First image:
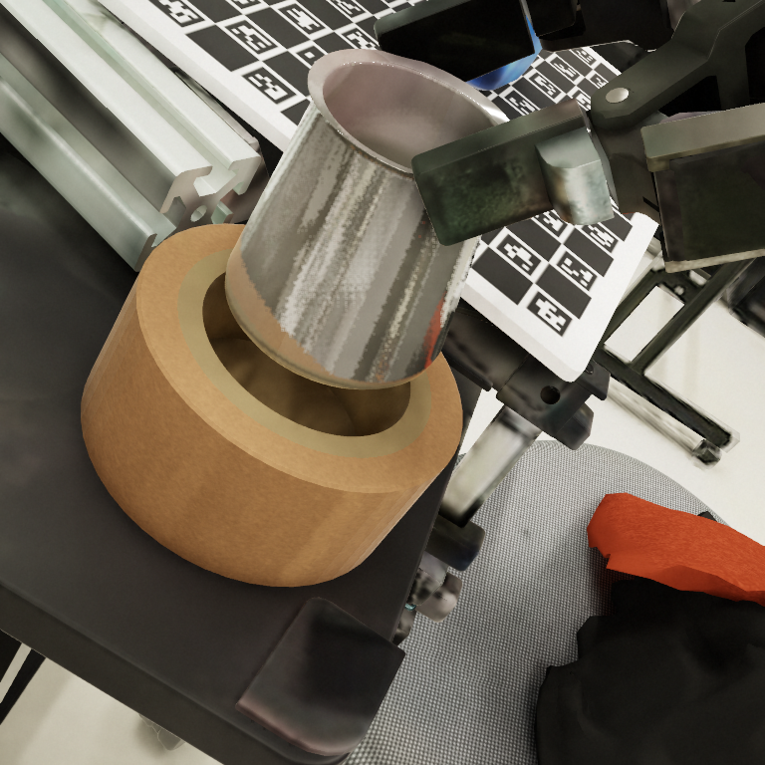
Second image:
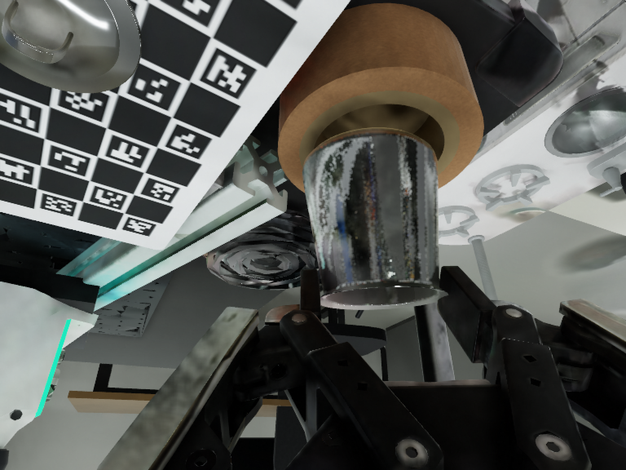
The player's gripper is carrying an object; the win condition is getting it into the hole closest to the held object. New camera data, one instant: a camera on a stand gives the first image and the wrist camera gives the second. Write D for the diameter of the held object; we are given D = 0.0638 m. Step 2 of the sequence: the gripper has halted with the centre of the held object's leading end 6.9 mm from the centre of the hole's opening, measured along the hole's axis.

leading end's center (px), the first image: (330, 317)
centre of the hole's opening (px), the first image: (310, 345)
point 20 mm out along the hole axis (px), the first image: (344, 295)
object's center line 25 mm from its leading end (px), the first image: (359, 248)
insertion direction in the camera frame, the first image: [-0.49, 0.65, 0.58]
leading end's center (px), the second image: (367, 160)
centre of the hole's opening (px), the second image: (377, 154)
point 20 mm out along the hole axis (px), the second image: (381, 186)
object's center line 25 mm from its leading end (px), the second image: (370, 207)
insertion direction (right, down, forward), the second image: [-0.01, -0.87, 0.49]
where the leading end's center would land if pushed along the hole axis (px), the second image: (366, 149)
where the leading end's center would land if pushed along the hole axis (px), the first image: (319, 333)
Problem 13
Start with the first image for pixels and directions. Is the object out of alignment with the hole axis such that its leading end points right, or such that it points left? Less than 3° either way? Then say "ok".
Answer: right
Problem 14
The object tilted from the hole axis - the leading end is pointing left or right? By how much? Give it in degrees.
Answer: 8° right
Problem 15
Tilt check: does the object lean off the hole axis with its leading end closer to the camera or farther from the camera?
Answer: farther
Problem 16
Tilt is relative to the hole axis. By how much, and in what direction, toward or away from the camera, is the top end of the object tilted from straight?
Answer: 5° toward the camera
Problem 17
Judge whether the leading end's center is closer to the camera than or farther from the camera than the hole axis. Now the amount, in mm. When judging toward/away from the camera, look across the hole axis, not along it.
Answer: 7.0 mm farther
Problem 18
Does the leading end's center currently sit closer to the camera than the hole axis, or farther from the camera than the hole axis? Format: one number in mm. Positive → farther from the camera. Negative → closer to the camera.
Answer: 7.0
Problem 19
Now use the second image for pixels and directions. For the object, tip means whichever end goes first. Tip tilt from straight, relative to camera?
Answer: 10° toward the camera.
